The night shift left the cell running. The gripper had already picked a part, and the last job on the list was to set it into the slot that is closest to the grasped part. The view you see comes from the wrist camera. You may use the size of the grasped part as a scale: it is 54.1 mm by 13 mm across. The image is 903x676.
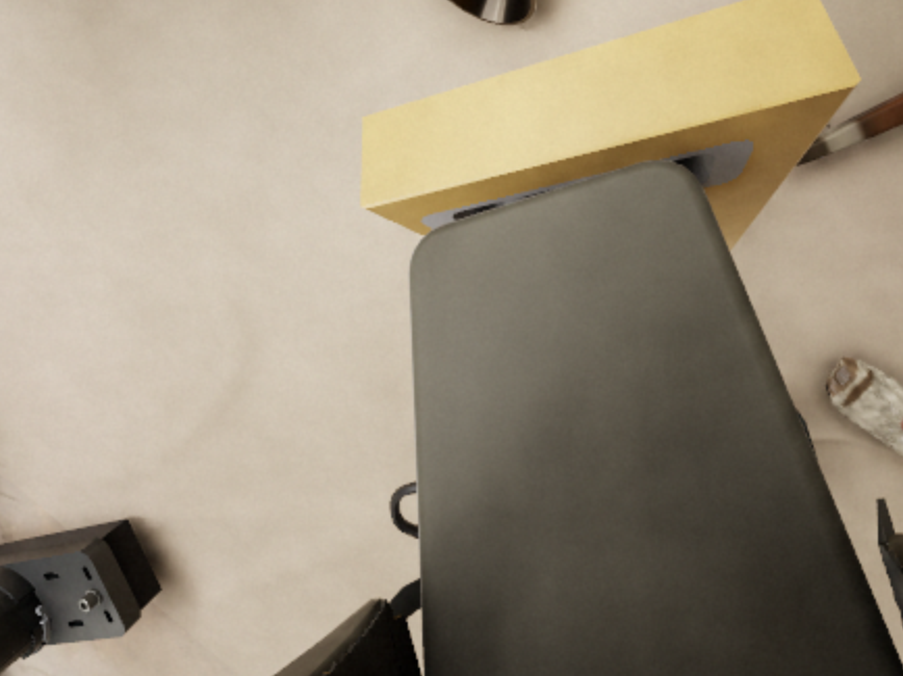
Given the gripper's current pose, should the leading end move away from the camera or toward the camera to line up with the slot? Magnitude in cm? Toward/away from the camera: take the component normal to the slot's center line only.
Away, 1.7 cm

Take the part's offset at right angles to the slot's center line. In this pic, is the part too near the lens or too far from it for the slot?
Too near

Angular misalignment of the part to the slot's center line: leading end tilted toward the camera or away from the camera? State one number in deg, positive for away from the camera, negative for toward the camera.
5.1

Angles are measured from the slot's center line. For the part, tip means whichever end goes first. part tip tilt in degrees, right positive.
-3.3

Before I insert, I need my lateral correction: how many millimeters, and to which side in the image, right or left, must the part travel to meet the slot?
8 mm, right

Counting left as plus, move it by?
-8 mm

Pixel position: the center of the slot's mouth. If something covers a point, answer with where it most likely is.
(580, 199)

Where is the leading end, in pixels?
(544, 203)

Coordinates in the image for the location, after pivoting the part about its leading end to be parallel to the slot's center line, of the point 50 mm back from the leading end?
(591, 517)

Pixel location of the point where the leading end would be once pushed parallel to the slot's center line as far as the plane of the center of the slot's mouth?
(539, 174)

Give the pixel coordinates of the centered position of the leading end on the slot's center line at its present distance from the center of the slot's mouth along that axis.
(584, 223)
